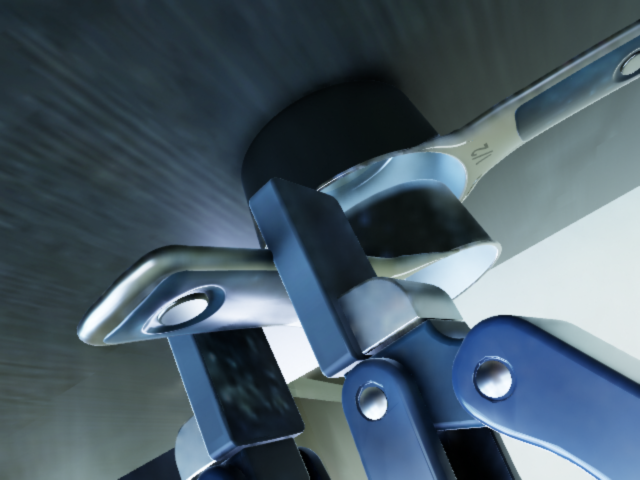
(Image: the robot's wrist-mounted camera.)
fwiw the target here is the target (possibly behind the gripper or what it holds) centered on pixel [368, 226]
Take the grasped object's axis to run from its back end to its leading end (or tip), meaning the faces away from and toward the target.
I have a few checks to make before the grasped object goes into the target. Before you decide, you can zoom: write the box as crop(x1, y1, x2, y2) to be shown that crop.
crop(150, 10, 540, 400)
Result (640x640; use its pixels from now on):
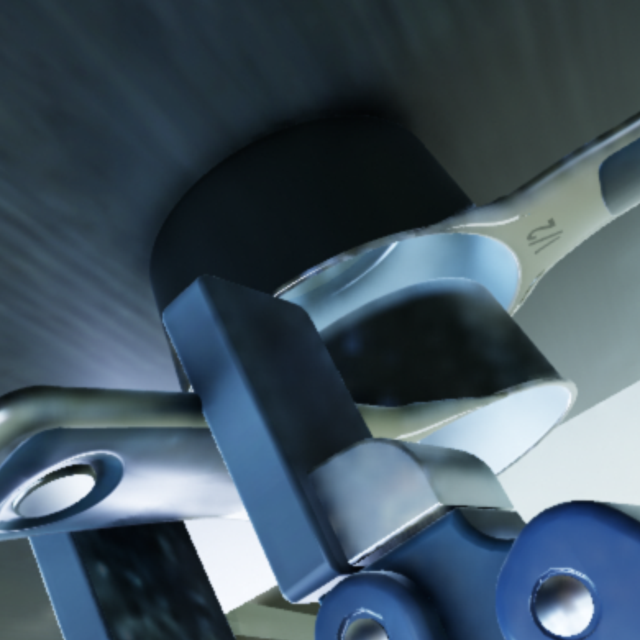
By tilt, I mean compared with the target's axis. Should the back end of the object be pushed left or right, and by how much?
Left, 4°
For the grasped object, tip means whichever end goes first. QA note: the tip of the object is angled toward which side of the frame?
Left
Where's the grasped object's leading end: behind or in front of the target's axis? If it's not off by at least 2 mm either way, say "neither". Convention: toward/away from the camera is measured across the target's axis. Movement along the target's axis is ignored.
in front
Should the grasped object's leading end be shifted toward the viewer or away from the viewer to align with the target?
away
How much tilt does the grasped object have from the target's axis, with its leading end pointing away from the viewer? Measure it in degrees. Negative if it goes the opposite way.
-4
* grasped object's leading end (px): (363, 365)
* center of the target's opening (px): (358, 355)
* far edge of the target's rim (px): (389, 412)
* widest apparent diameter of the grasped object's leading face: 282 px
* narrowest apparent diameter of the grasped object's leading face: 101 px
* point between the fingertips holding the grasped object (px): (154, 386)
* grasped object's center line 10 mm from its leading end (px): (390, 407)
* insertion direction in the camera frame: [-0.39, -0.81, 0.44]
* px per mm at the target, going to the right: 5.1
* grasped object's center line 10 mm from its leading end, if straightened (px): (387, 408)
